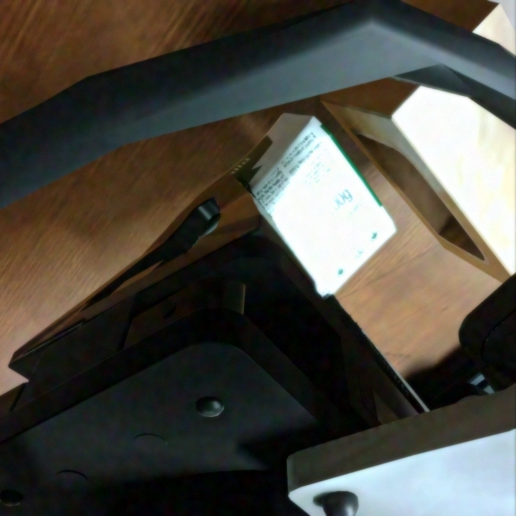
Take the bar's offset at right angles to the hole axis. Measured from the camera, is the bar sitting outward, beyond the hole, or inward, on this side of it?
Outward
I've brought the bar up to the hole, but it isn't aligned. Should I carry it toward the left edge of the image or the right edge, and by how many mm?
The right edge, 27 mm
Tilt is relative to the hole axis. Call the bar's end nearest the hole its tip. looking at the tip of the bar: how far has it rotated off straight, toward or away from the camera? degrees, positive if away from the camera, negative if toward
+8°
